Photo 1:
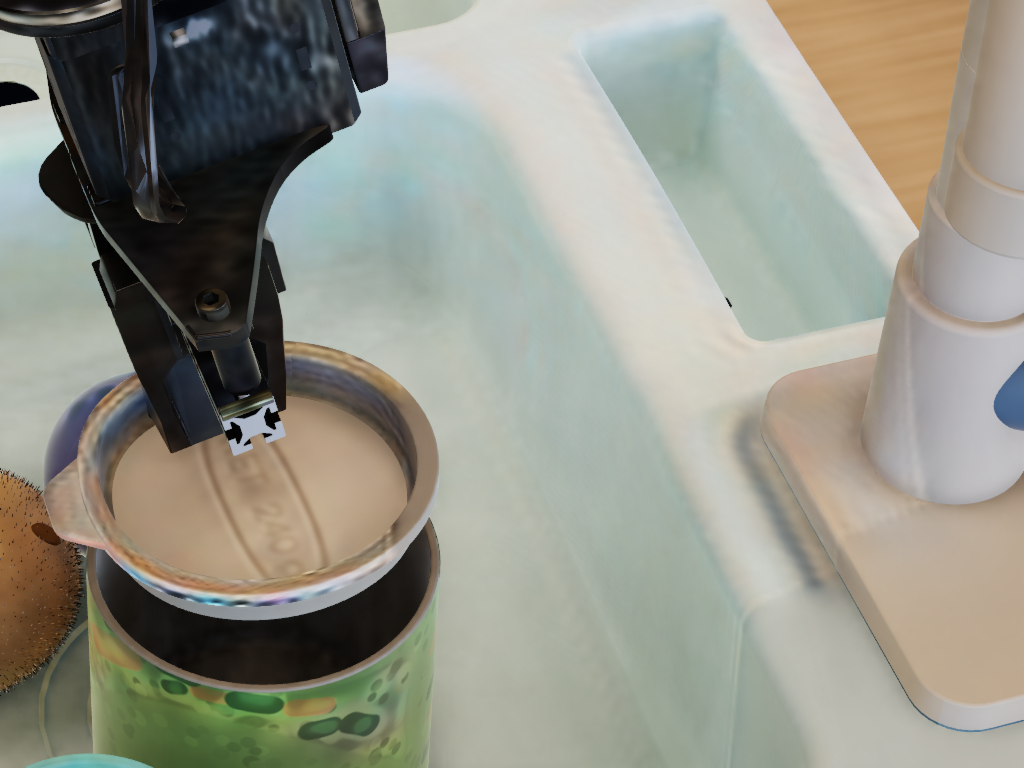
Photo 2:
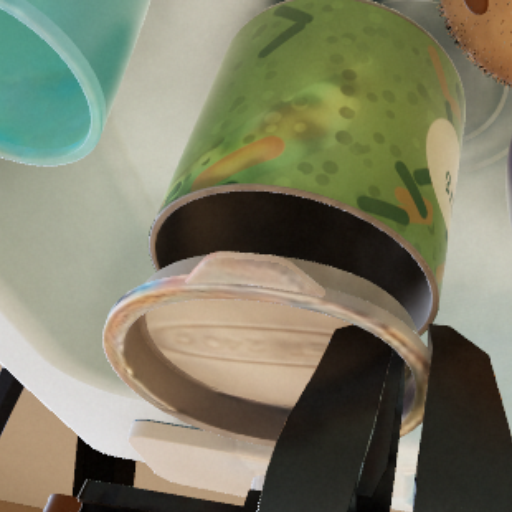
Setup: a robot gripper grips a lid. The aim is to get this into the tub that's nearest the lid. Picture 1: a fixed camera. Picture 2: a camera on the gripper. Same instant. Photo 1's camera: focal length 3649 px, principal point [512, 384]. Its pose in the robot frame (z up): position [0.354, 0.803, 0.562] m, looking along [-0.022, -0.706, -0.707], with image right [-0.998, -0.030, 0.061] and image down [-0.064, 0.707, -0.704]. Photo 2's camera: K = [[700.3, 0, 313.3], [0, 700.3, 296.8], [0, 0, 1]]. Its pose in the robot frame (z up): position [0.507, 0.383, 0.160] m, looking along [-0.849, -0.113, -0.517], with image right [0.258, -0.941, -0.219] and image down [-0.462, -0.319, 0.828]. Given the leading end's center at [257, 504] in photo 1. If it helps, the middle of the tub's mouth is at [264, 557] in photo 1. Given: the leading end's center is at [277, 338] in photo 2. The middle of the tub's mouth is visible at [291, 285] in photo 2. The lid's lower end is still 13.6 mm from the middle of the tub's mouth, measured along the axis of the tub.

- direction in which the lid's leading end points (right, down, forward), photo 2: [0.15, -0.81, 0.57]
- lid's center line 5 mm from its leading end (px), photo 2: [272, 359]
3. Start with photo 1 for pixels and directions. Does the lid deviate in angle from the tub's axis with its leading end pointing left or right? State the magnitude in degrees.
right, 4°
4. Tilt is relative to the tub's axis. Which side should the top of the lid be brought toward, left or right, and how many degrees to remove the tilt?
Right, 4°
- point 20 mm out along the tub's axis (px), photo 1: [265, 479]
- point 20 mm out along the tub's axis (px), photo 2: [267, 368]
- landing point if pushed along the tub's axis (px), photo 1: [256, 556]
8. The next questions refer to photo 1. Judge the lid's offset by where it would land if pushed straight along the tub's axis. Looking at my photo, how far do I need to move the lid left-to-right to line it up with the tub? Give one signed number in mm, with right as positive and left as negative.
+1.3 mm
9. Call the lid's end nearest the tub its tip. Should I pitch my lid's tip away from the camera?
Yes.
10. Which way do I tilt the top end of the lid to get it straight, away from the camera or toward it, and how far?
Toward the camera, 3 degrees
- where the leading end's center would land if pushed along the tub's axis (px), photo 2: [293, 282]
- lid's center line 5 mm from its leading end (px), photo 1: [255, 483]
